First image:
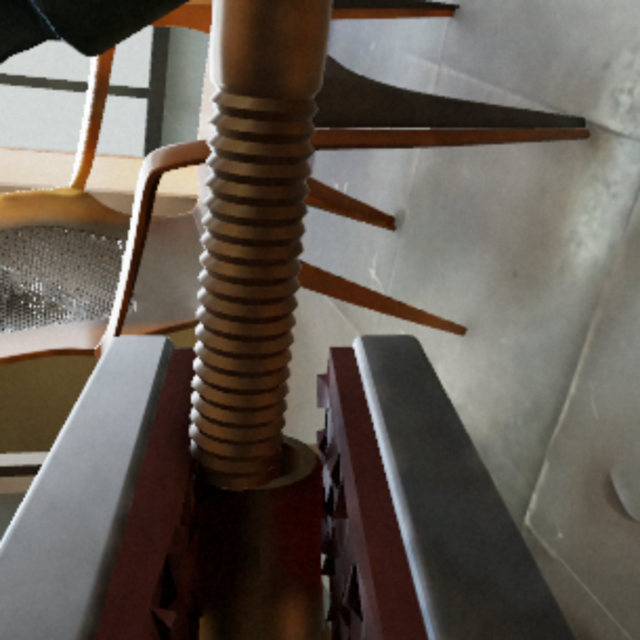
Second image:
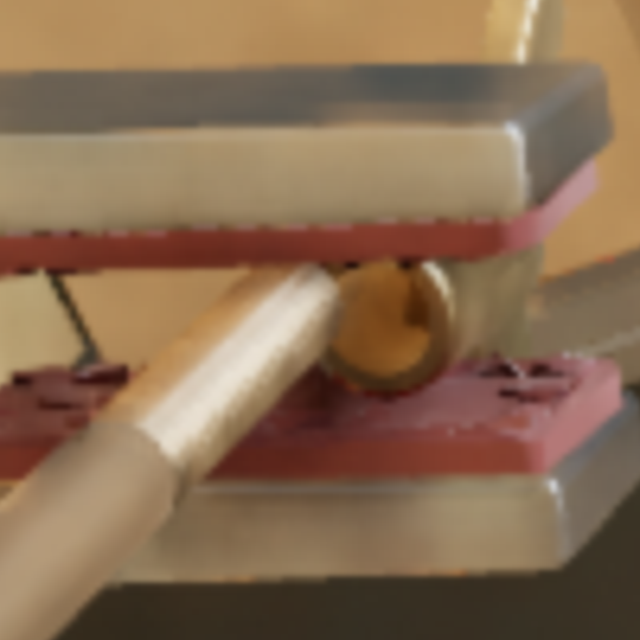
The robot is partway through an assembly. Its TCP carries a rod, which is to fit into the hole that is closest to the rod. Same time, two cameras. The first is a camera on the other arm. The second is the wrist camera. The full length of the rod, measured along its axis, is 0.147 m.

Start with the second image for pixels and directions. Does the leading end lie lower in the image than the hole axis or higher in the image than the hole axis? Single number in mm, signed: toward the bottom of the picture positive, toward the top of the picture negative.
-1.0

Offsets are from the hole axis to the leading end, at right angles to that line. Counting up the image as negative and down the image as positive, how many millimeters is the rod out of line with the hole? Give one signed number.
-1.0 mm

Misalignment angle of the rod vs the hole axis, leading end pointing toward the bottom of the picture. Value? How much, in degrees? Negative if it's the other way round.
-5.4

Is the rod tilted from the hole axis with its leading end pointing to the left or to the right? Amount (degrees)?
right, 1.0°
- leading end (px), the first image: (233, 474)
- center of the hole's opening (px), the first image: (257, 458)
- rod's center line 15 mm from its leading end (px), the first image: (250, 265)
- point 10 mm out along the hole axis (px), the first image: (255, 331)
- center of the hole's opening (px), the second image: (377, 320)
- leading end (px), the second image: (296, 301)
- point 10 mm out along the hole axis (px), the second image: (320, 368)
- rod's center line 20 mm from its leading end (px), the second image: (163, 432)
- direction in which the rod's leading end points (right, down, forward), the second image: [0.34, -0.28, 0.90]
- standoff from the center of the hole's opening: 1.2 mm
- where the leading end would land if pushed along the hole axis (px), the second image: (303, 295)
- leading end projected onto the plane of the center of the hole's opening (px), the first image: (233, 489)

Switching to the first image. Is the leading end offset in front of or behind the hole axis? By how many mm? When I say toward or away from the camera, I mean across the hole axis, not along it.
in front, 4.4 mm

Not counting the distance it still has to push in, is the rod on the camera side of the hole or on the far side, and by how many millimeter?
On the camera side, 4.4 mm.
